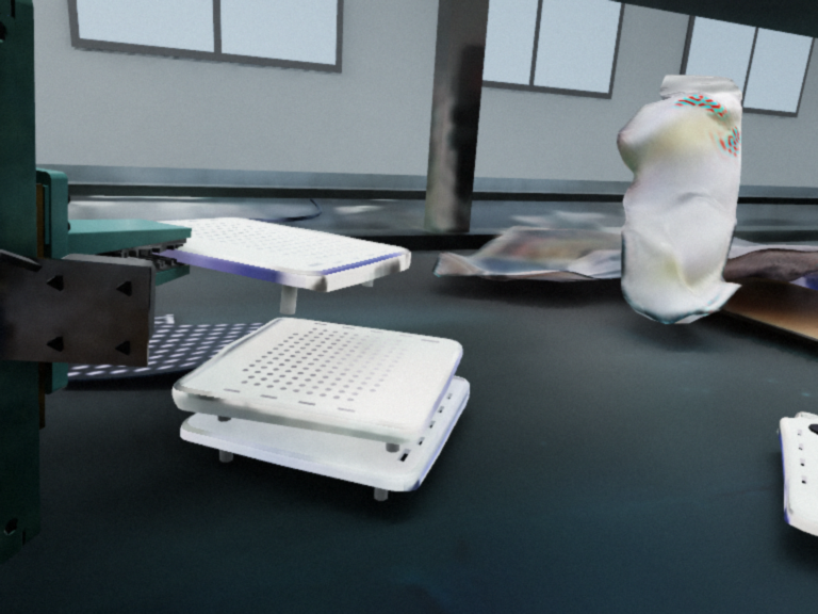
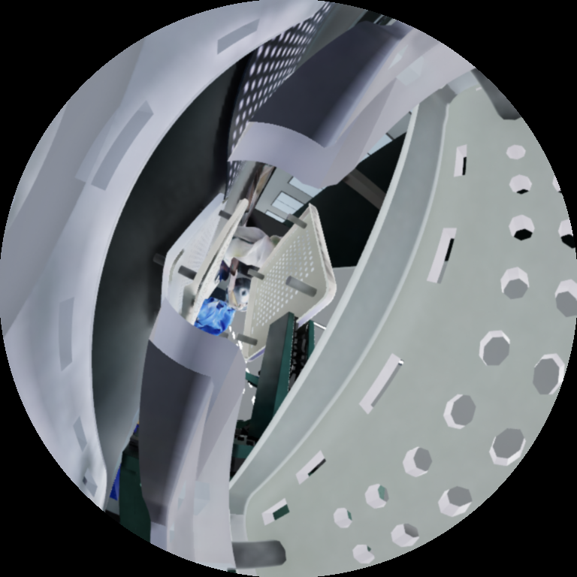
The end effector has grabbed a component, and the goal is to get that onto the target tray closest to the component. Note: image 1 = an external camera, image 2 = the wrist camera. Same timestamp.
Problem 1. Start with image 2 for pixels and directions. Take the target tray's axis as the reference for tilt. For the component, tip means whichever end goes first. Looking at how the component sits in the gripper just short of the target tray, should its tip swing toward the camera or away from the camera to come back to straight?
Its tip should swing 5.4° away from the camera.

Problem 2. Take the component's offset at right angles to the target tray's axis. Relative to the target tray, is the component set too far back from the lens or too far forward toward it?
Too far forward toward the lens, 33.0 mm.

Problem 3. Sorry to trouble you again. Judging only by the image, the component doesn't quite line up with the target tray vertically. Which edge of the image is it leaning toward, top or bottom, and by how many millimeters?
Top, 17.1 mm
